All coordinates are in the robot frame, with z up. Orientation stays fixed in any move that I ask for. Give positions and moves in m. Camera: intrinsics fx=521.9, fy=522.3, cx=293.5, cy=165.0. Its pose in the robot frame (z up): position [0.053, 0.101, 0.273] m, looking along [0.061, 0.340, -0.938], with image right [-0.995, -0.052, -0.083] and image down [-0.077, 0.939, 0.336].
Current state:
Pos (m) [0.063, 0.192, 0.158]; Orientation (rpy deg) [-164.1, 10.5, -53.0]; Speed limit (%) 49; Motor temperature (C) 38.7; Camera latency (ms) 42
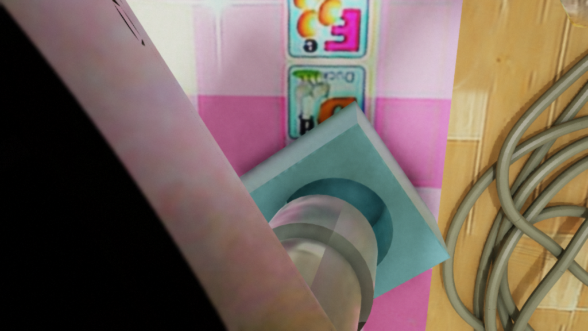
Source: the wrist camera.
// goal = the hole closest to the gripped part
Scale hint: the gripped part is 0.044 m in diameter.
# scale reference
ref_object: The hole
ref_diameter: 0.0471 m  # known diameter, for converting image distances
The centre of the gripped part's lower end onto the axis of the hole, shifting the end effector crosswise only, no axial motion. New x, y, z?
[0.058, 0.191, 0.158]
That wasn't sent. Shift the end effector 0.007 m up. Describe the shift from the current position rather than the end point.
[0.000, 0.000, 0.007]
